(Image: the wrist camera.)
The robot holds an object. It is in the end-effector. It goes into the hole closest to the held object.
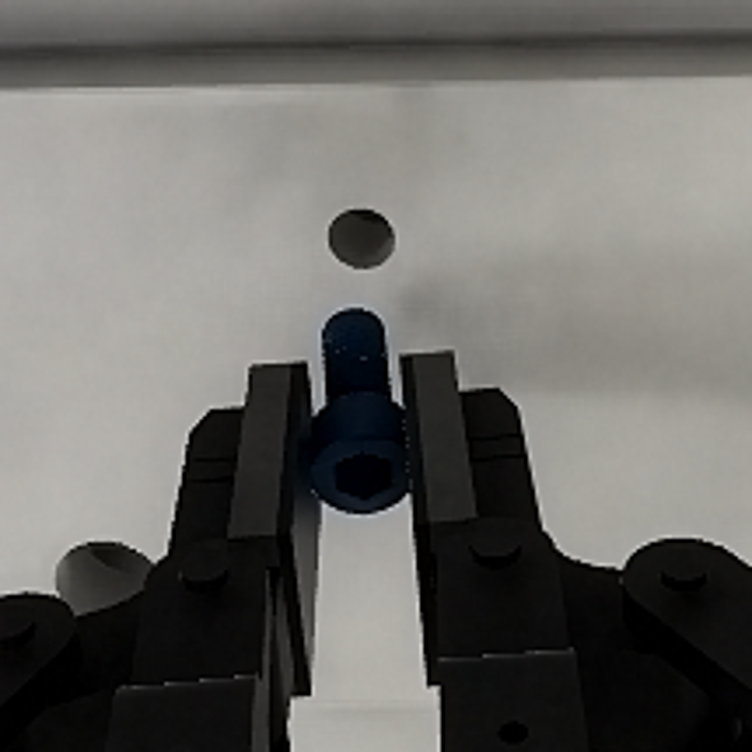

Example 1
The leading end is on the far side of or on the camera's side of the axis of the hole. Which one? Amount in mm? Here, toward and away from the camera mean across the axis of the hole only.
8.6 mm to the far side

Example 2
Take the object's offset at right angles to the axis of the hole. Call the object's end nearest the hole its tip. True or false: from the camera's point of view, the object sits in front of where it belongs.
False

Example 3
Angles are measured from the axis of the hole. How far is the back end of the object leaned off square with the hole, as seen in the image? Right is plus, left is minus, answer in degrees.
11°

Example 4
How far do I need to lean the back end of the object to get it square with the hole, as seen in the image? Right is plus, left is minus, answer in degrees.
-11°

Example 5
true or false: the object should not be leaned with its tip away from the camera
false

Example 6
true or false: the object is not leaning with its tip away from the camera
true

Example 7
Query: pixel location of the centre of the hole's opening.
(361, 239)

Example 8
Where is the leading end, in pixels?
(353, 330)

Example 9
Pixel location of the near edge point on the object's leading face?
(360, 305)

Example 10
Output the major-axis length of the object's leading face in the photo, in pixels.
63

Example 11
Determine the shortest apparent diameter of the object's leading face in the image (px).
50

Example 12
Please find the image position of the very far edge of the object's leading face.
(346, 355)

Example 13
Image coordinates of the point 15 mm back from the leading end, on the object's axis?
(358, 403)

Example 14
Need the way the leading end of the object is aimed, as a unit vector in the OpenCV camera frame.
[-0.12, -0.55, 0.83]

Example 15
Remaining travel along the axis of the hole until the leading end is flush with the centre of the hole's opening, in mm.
9.5 mm

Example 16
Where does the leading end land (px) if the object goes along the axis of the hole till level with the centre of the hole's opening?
(362, 295)

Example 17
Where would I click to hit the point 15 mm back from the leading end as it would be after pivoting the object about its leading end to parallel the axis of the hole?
(337, 391)
